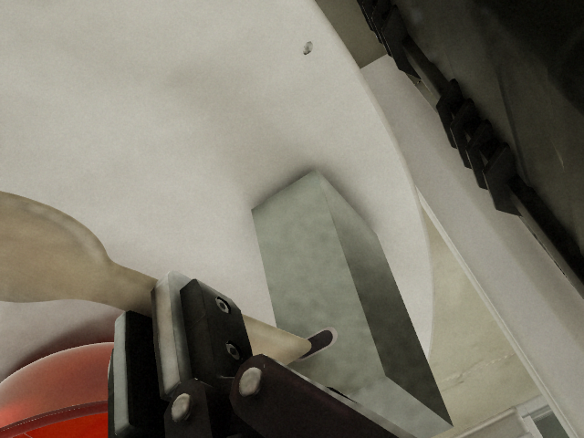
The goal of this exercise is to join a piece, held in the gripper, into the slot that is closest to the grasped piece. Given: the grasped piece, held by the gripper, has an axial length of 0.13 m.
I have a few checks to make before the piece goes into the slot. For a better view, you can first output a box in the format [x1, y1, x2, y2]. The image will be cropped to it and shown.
[220, 280, 350, 410]
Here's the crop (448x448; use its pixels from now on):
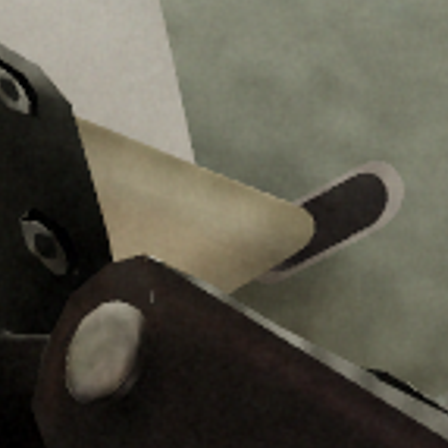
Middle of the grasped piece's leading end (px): (262, 254)
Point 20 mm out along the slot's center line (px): (209, 142)
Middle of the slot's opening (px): (322, 222)
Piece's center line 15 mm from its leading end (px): (167, 220)

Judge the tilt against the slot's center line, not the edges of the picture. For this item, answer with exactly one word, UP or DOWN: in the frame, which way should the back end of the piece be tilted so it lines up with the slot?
UP
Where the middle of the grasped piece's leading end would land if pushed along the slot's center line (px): (268, 259)

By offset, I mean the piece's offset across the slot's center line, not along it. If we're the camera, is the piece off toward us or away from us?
away from us
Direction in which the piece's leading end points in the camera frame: [0.59, 0.37, 0.71]
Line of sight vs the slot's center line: 38°
